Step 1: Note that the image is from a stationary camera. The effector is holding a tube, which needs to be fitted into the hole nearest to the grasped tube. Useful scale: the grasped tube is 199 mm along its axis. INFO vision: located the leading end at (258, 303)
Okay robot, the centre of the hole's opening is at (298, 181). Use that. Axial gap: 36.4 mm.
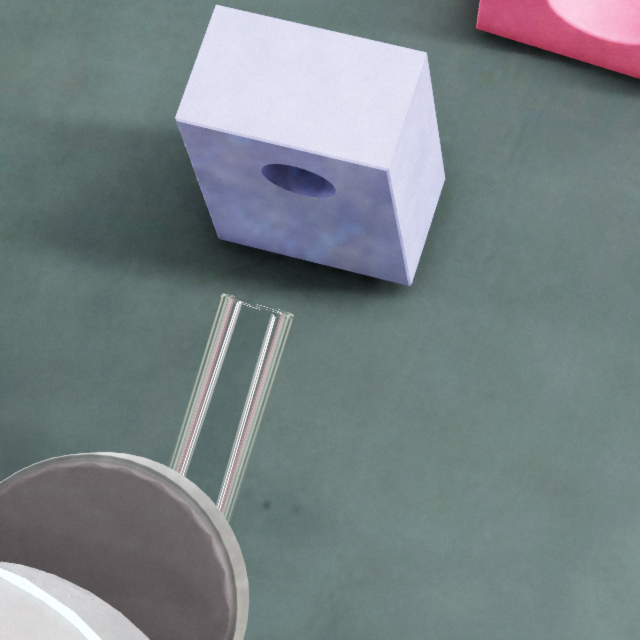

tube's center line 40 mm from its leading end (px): (214, 445)
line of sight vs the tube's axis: 85°
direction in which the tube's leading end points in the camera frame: [0.29, -0.95, 0.10]
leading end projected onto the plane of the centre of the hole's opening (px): (298, 184)
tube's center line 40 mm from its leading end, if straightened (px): (212, 439)

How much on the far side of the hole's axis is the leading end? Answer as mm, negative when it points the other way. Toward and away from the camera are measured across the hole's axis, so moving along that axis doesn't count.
3

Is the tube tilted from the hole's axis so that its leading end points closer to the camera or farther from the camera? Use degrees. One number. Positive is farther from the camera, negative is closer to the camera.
-13
